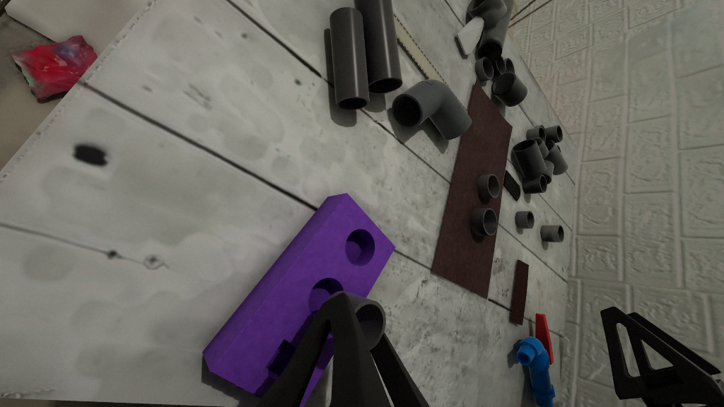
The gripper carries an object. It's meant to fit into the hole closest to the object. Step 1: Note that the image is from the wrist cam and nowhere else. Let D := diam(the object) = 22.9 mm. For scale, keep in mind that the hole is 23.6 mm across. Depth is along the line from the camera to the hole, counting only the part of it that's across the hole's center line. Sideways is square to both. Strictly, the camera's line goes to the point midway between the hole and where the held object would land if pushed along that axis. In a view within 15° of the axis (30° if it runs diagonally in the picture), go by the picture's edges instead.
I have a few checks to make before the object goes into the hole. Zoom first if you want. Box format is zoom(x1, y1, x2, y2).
zoom(290, 260, 390, 360)
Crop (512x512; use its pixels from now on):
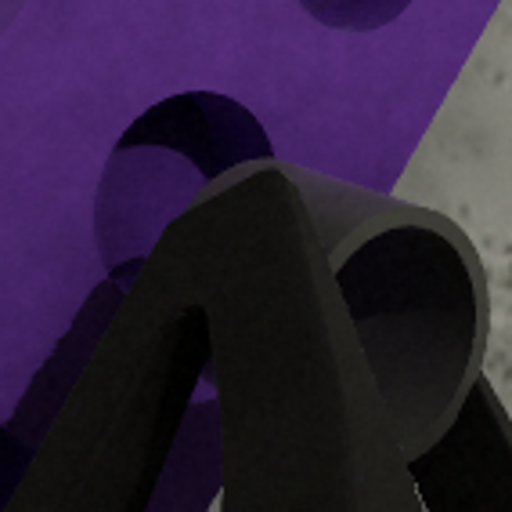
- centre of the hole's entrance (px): [189, 199]
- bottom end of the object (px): [255, 271]
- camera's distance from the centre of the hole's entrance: 16.8 cm
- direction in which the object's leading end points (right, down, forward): [-0.61, 0.07, 0.79]
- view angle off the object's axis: 36 degrees
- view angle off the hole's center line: 33 degrees
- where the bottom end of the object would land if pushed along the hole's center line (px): [192, 243]
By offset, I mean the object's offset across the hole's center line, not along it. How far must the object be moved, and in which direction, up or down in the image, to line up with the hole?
4.1 mm up
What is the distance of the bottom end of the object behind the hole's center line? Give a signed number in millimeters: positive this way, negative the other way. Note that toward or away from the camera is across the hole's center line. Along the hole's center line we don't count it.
2.6
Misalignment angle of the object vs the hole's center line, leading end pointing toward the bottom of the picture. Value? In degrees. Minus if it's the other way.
0
